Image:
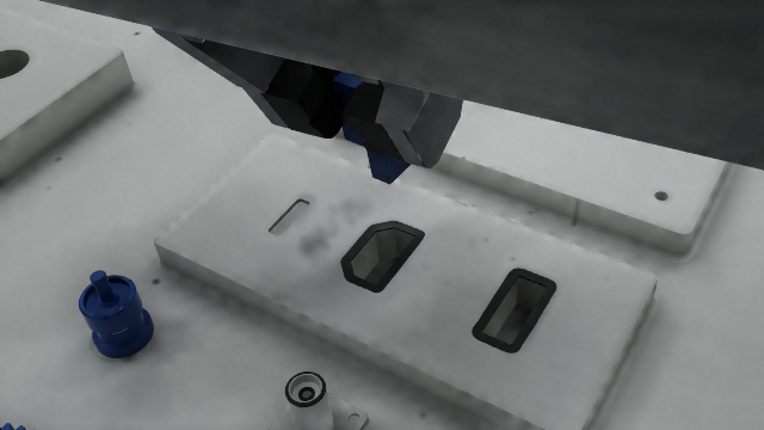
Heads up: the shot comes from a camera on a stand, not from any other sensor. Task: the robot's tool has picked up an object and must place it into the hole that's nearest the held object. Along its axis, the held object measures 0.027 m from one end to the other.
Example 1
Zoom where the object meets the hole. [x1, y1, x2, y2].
[320, 110, 540, 330]
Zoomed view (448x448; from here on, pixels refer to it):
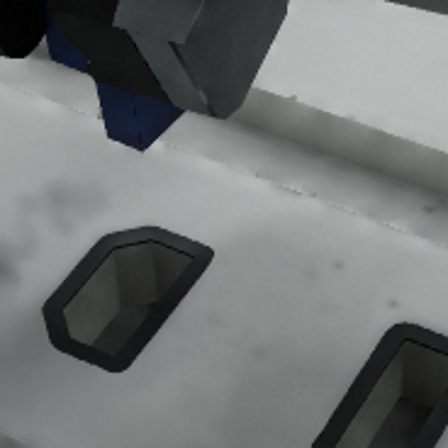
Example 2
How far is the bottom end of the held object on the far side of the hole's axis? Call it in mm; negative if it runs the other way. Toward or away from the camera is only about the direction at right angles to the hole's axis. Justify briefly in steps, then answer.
Leading end at [163, 97], hole at [121, 291]
Gap along the axis ≈ 22.3 mm
Pushed straight in, it lands at [172, 231]
Its miss has a component of 55.2 px to the far side
Scale that way ≈ 5.87 px/mm
Offset = 55.2 / 5.87 = 9.4 mm
=> 9.4
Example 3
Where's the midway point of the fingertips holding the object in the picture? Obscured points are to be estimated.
[104, 26]
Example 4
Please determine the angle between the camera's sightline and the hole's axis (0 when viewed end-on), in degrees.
43
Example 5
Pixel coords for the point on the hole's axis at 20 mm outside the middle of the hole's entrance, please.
[109, 171]
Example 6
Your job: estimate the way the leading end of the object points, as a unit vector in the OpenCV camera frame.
[0.15, 0.72, 0.68]
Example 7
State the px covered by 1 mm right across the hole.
8.2
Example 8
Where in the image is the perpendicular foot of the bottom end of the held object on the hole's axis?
[107, 157]
